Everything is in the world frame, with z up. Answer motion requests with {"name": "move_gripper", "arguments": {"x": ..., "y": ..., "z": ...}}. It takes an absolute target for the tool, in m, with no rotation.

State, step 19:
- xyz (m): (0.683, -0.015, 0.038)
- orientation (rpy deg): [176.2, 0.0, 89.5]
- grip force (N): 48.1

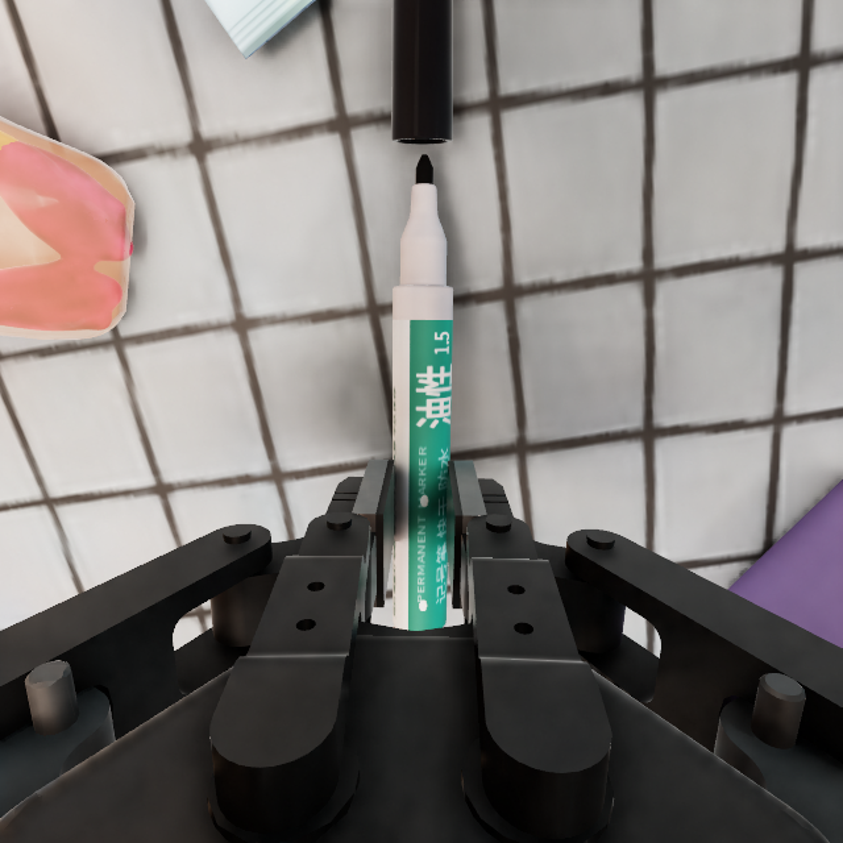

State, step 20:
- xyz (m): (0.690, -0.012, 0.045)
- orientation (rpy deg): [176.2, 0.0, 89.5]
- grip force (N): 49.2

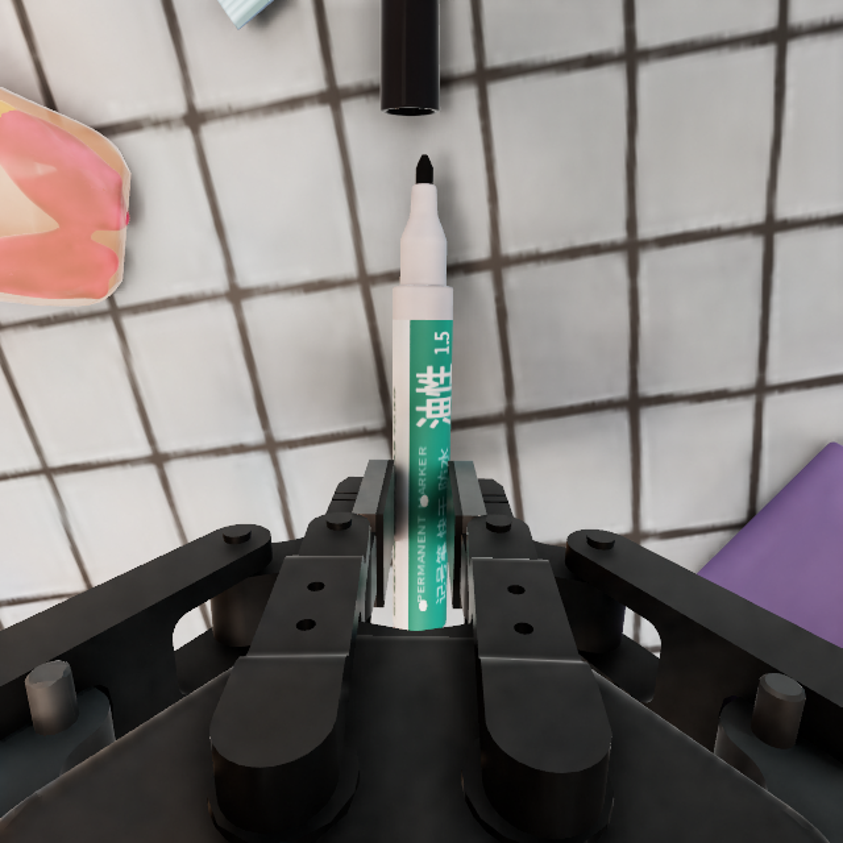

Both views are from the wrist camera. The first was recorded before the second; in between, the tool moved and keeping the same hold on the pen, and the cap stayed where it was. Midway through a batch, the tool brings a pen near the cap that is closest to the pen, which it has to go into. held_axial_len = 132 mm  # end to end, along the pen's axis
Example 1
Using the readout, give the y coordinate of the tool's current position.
-0.012
